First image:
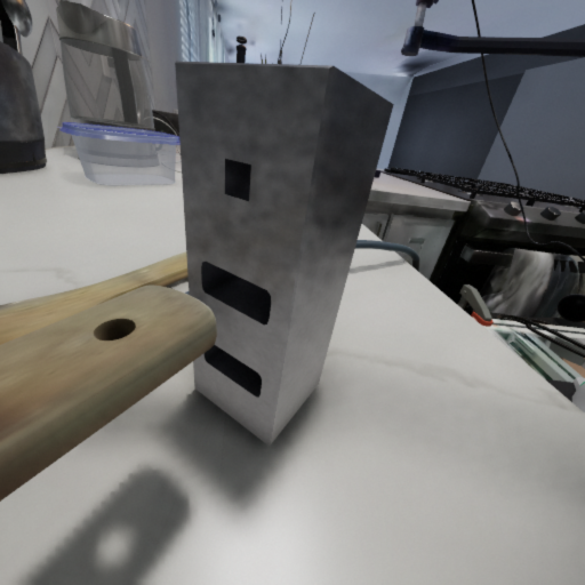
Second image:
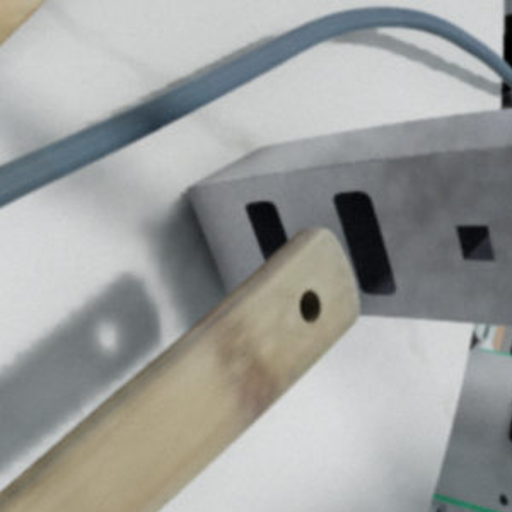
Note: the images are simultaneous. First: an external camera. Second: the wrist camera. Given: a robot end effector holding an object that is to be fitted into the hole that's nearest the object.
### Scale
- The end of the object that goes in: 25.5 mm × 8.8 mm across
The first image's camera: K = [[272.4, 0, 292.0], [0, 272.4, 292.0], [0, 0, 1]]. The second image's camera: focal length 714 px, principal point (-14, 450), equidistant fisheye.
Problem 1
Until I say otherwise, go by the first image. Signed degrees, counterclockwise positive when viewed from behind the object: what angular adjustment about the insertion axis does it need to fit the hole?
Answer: -2
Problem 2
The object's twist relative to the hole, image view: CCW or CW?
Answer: CCW
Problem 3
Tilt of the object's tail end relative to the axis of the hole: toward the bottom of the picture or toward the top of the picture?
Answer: Down
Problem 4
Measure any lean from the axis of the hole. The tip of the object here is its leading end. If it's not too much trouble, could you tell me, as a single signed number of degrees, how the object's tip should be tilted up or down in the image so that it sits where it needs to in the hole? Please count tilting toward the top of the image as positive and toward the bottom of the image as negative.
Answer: -3°
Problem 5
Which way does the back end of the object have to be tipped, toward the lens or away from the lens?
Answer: Away from the lens
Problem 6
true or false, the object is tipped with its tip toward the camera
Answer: false
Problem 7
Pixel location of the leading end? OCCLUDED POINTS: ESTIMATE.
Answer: (191, 305)
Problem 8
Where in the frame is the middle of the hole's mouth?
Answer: (233, 291)
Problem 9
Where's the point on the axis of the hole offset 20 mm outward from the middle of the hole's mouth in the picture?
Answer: (176, 319)
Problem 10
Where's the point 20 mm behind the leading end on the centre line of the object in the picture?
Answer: (116, 346)
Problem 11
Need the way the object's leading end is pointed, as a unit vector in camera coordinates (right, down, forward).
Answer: [0.49, -0.39, 0.78]
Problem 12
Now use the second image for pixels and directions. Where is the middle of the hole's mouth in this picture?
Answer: (365, 244)
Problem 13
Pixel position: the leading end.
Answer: (339, 264)
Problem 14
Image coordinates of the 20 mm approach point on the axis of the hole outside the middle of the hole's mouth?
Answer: (324, 277)
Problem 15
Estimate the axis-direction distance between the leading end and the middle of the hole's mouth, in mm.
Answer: 14.8
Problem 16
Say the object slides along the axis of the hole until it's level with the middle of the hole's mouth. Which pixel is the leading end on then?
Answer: (368, 241)
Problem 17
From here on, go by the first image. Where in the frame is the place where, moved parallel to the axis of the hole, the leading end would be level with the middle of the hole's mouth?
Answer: (231, 287)
